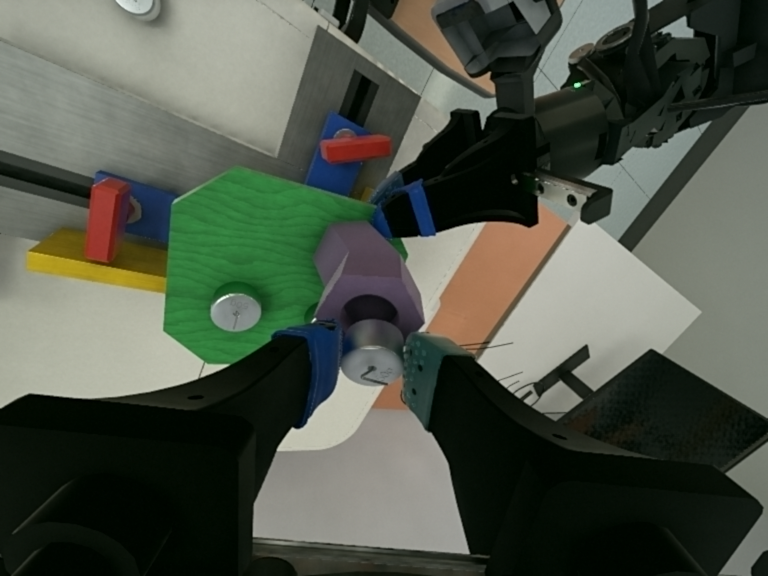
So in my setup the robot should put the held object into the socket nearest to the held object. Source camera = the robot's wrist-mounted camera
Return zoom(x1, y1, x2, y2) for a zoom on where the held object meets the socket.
zoom(280, 220, 450, 390)
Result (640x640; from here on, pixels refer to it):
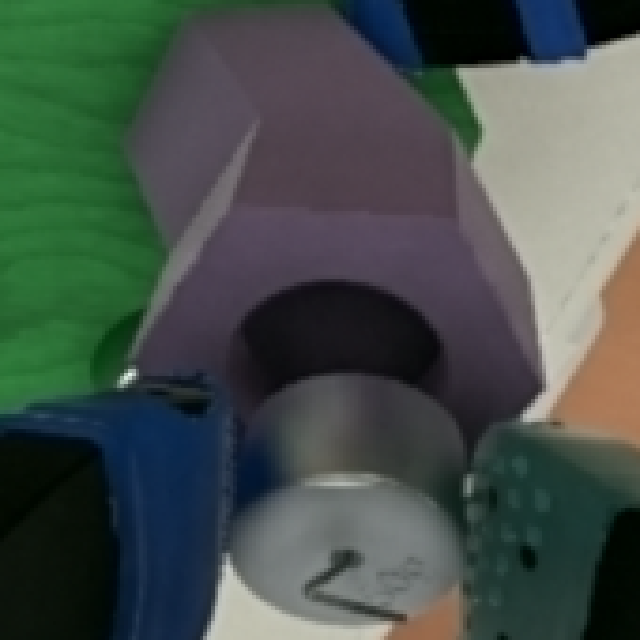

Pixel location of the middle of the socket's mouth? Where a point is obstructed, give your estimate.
(337, 377)

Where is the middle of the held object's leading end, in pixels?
(354, 449)

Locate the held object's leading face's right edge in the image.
(463, 459)

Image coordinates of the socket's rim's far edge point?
(328, 466)

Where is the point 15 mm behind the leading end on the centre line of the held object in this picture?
(346, 561)

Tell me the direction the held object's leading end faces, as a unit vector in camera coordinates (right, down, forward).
[0.03, -0.62, 0.78]

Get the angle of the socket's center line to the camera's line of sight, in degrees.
35

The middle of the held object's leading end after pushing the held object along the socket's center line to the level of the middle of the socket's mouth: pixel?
(356, 424)

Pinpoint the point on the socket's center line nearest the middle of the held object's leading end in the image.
(334, 401)

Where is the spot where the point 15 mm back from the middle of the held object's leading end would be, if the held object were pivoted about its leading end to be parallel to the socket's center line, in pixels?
(346, 543)

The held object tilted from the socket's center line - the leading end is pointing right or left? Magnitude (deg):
1 deg left

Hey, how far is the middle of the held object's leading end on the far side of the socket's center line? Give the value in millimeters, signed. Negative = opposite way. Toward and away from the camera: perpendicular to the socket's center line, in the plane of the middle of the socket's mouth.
+6.3

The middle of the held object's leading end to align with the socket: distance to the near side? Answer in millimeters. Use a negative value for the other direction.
+6.3

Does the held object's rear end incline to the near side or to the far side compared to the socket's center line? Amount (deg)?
10 deg to the far side

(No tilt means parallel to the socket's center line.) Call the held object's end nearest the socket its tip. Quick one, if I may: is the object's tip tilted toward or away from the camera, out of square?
Toward

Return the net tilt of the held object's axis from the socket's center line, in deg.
10
